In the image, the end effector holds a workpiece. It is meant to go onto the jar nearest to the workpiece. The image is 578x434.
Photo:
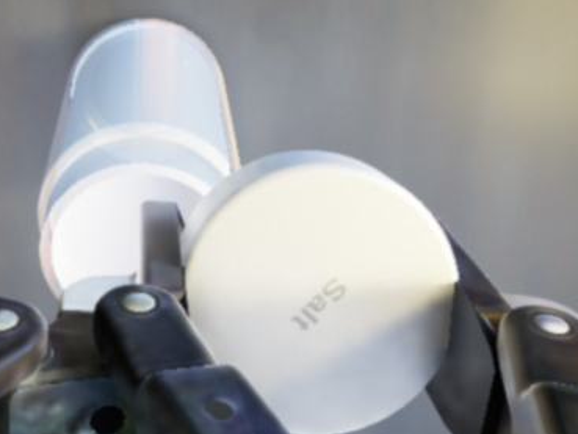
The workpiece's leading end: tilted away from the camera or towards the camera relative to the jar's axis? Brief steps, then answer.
Leading end at (302, 277)
10 mm back along its center line: (315, 297)
If it were straight, that would be at (311, 313)
The difference has a component of 13.9 px towards the camera
At about 5.2 px/mm, that's 13.9 / 5.2 = 2.7 mm
Its rear end leans asin(2.7 / 10) = 16° that way, so its leading end points away from the camera
Answer: Away
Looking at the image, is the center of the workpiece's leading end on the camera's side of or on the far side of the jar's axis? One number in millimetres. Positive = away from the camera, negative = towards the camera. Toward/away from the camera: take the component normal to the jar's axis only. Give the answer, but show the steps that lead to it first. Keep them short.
Leading end at (302, 277), jar at (142, 224)
Gap along the axis ≈ 28.0 mm
Pushed straight on, it lands at (280, 198)
Its miss has a component of 11.4 px towards the camera
Scale that way ≈ 4.34 px/mm
Offset = 11.4 / 4.34 = 2.6 mm
Answer: -2.6
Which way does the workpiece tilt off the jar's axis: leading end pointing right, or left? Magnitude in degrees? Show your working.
Leading end at (302, 277)
10 mm back along its center line: (315, 297)
If it were straight, that would be at (311, 313)
The difference has a component of 4.5 px right
At about 6.37 px/mm, that's 4.5 / 6.37 = 0.7 mm
Its rear end leans asin(0.7 / 10) = 4° that way, so its leading end points left
Answer: Left, 4°
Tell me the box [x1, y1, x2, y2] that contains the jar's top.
[40, 130, 245, 309]
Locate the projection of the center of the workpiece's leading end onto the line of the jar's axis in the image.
(139, 306)
